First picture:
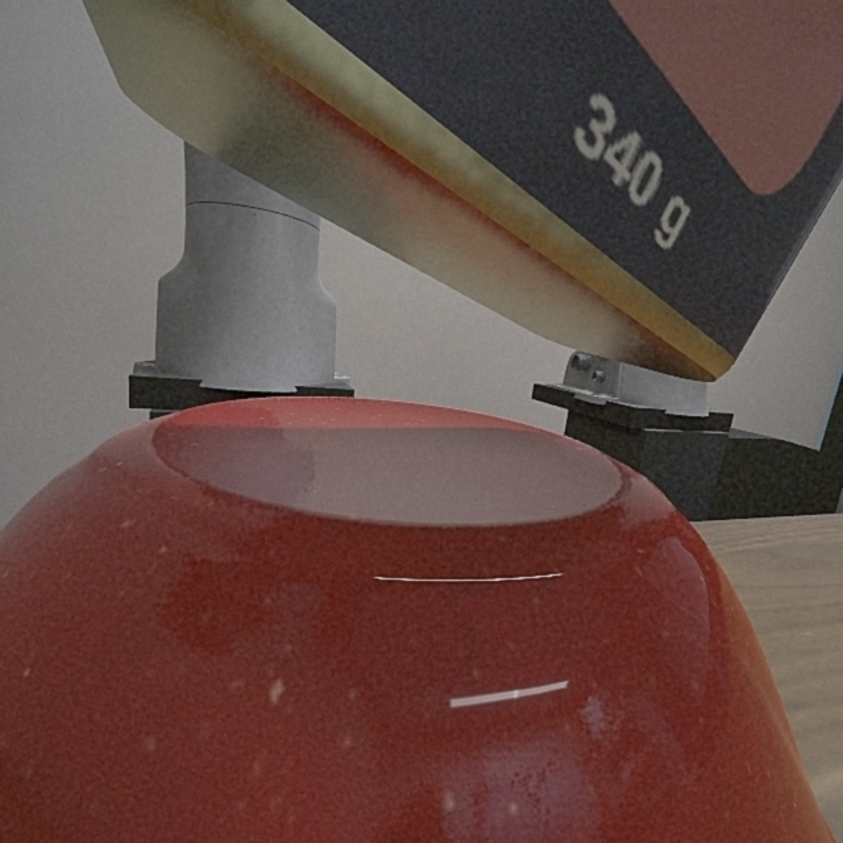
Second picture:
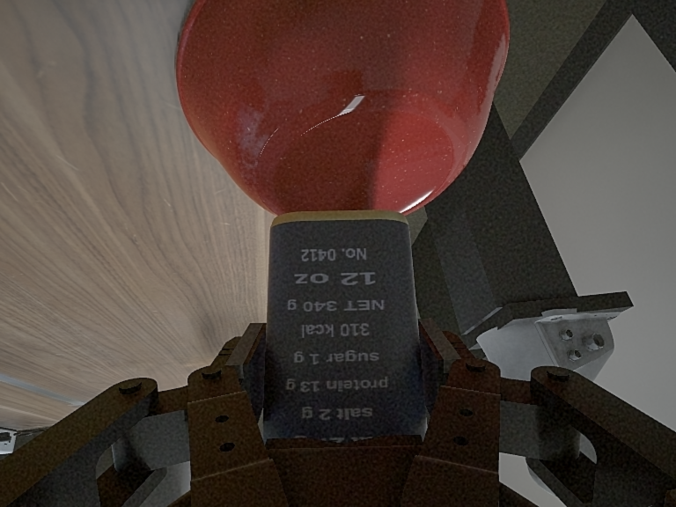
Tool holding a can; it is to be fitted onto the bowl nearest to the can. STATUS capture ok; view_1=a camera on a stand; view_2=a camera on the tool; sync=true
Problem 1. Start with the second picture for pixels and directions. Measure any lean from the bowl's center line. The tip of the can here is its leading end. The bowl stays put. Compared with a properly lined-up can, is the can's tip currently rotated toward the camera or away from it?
The tip is rotated 15° toward the camera.
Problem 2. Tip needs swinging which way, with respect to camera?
Away from the camera.
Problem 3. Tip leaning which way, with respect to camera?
Toward the camera.
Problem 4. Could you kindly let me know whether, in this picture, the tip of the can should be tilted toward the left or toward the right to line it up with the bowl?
The tip should be tilted toward the left.
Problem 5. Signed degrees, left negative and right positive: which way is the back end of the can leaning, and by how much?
-9°
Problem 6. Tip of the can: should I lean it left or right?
Left.
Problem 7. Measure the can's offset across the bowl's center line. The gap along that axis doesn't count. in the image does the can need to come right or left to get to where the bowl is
right
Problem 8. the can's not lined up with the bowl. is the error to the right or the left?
to the left
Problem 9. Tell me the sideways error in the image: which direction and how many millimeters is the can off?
Left, 15.5 mm
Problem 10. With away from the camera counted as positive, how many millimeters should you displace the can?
2.3 mm
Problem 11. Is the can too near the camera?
Yes
